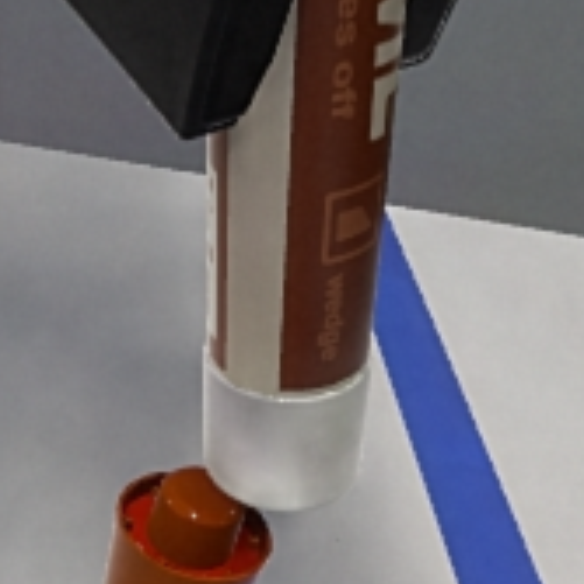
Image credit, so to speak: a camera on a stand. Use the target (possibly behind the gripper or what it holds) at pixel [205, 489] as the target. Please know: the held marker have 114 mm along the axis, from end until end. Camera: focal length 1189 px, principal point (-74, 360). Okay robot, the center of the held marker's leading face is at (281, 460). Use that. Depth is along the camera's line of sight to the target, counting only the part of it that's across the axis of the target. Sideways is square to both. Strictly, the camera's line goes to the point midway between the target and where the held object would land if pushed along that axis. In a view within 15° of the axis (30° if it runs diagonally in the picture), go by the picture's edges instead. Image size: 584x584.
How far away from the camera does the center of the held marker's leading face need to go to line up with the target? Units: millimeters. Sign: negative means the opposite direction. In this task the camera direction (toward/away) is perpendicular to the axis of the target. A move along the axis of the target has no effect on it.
-7
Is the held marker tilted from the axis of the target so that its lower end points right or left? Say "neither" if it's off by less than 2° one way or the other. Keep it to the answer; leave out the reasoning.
right
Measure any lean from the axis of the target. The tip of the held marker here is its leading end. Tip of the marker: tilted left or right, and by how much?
Right by 13°
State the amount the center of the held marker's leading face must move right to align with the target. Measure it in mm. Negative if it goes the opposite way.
-7
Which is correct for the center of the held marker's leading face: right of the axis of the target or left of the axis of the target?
right
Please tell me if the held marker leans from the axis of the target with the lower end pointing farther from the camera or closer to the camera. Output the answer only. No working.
farther
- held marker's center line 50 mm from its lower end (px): (301, 66)
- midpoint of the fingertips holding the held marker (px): (343, 17)
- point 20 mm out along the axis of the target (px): (253, 352)
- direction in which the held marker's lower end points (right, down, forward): [0.14, 0.80, 0.59]
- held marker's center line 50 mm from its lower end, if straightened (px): (435, 62)
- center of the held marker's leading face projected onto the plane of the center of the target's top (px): (274, 477)
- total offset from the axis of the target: 10 mm
